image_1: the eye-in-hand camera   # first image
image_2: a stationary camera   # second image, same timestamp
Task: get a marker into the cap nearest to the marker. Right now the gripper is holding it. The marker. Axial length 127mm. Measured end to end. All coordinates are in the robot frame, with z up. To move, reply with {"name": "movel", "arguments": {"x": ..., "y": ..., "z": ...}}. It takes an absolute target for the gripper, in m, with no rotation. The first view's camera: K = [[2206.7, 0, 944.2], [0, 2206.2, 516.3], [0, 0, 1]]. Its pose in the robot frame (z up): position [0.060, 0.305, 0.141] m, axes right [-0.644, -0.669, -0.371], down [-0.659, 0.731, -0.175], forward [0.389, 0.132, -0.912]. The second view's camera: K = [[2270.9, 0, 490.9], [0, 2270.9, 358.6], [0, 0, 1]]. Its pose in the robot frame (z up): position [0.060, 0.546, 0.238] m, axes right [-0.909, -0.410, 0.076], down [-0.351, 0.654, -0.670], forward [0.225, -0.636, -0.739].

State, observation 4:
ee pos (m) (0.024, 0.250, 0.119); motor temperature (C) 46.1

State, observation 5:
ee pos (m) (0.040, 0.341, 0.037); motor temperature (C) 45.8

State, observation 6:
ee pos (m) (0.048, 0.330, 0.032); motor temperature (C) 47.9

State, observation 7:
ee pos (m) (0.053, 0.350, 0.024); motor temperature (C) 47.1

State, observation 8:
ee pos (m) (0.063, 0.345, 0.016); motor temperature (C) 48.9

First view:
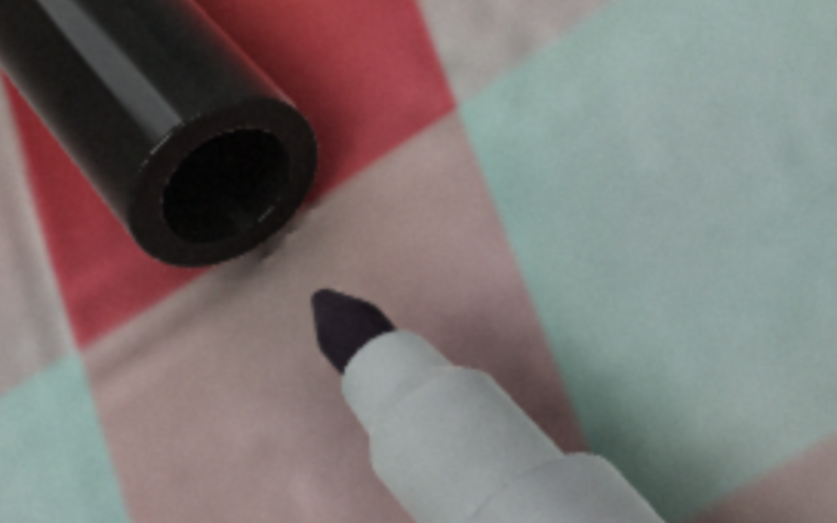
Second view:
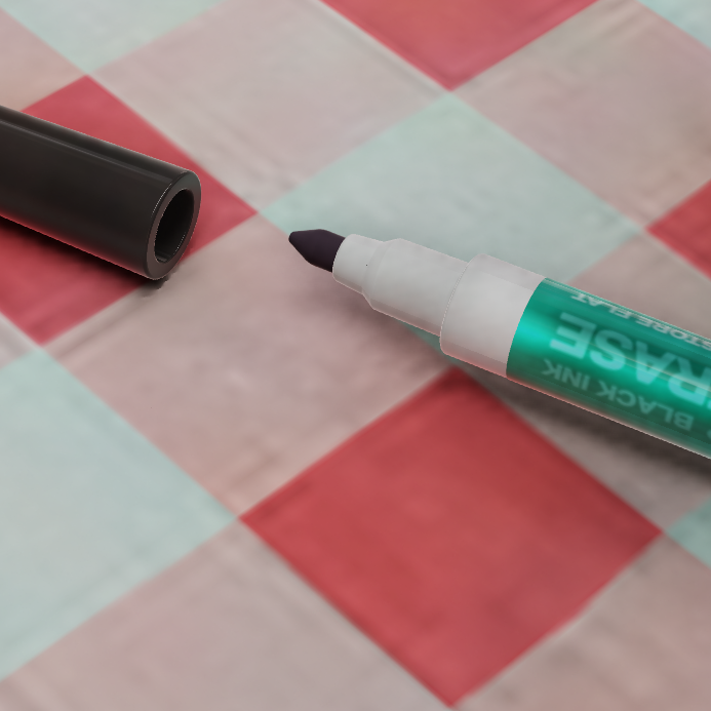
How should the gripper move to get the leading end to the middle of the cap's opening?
{"name": "movel", "arguments": {"x": 0.081, "y": 0.347, "z": 0.011}}
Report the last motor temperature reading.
48.9 C
